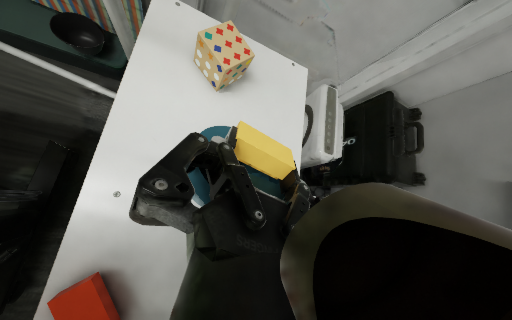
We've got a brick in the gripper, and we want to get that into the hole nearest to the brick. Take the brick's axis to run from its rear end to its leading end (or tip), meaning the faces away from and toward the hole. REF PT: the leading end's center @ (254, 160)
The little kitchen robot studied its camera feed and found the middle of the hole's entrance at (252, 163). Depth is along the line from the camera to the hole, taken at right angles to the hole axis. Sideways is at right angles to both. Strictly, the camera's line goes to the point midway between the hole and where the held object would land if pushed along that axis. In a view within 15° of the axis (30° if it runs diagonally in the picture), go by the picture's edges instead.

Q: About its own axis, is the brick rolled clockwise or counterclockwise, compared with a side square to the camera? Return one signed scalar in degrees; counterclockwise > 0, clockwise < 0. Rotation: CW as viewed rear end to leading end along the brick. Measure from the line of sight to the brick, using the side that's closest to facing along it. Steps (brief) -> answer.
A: Across its leading end, its midline runs from (229, 147) to (277, 171)
Square to the camera, that would run from (232, 142) to (276, 177)
So it's rolled about 21° counterclockwise
So: 21
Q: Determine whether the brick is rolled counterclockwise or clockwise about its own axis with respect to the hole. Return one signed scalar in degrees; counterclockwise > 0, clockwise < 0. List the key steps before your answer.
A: Across its leading end, its midline runs from (229, 147) to (277, 171)
Matched to the hole, that would run from (229, 149) to (277, 169)
So it's rolled about 6° clockwise
So: -6
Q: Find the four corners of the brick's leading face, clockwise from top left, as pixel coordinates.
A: (231, 140), (276, 164), (278, 180), (227, 155)
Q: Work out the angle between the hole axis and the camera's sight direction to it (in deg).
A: 56
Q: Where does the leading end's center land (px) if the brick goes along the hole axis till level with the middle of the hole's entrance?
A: (251, 164)
